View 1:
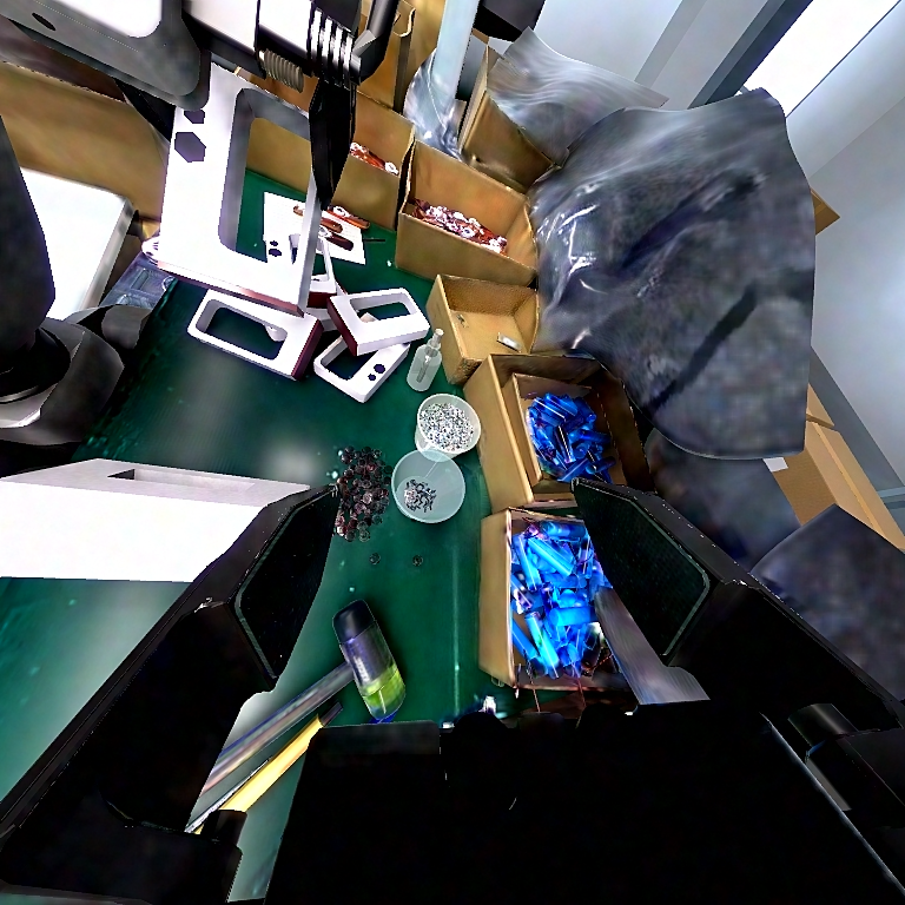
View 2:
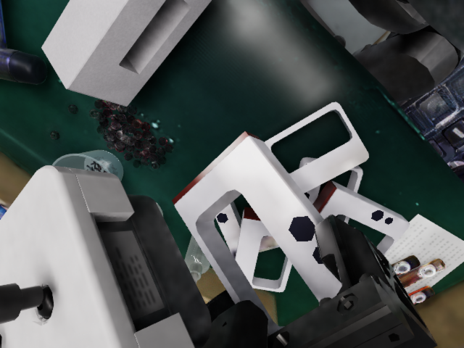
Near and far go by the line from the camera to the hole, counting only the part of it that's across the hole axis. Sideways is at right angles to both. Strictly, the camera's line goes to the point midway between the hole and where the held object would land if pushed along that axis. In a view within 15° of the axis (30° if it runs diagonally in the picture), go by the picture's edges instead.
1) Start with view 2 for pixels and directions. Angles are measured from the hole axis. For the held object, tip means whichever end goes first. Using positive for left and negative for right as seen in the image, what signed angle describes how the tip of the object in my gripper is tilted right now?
-2°
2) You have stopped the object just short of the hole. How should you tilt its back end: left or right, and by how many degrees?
Right, 2°
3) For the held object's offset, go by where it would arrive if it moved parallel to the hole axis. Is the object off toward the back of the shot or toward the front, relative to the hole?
Toward the front
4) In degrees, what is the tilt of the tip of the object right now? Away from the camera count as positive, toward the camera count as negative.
+3°
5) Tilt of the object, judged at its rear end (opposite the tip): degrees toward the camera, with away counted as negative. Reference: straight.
3°
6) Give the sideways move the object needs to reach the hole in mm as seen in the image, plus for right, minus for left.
+23 mm
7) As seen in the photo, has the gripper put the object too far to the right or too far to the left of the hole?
It has put it too far to the left.
